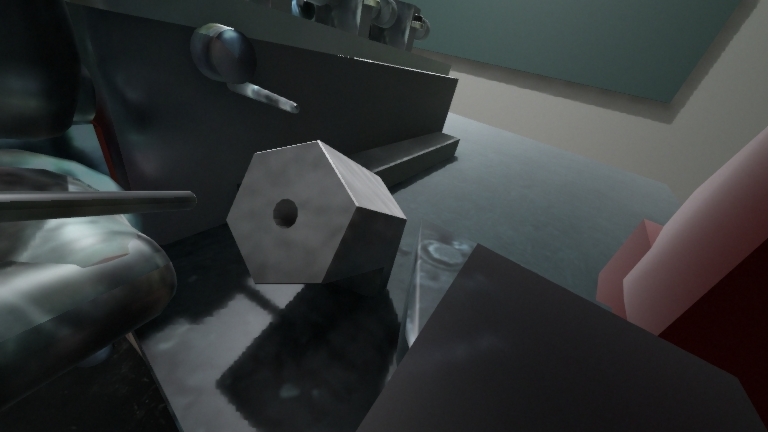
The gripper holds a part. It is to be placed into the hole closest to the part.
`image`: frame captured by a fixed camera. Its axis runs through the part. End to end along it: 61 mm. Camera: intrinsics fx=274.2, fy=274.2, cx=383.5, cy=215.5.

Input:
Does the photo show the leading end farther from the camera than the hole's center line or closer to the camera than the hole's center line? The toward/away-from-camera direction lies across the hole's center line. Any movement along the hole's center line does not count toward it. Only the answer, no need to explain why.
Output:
farther
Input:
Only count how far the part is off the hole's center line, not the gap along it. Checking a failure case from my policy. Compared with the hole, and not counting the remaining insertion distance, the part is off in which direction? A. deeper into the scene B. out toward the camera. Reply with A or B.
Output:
A
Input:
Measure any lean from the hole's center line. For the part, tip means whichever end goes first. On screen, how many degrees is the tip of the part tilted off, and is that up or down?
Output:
9.3°, up
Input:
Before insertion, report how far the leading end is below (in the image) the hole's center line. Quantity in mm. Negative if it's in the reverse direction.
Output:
0
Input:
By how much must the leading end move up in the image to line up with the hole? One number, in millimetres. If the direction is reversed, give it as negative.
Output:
0
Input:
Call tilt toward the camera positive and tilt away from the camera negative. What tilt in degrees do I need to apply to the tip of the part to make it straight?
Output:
+4.2°
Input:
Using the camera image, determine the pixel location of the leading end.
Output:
[191, 200]
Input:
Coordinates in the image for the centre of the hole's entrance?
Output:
[285, 213]
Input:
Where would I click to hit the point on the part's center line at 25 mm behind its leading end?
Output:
[26, 206]
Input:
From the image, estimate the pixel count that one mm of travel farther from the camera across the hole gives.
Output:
2.9
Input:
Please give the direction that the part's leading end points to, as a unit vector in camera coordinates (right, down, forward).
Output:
[0.28, -0.09, 0.95]
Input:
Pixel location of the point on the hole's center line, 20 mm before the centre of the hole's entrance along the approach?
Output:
[222, 205]
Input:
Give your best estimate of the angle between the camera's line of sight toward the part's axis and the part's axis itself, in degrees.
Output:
51.5°
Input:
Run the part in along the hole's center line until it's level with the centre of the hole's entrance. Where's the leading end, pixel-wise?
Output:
[255, 208]
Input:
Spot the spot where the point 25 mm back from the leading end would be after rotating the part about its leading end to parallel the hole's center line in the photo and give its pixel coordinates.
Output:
[21, 177]
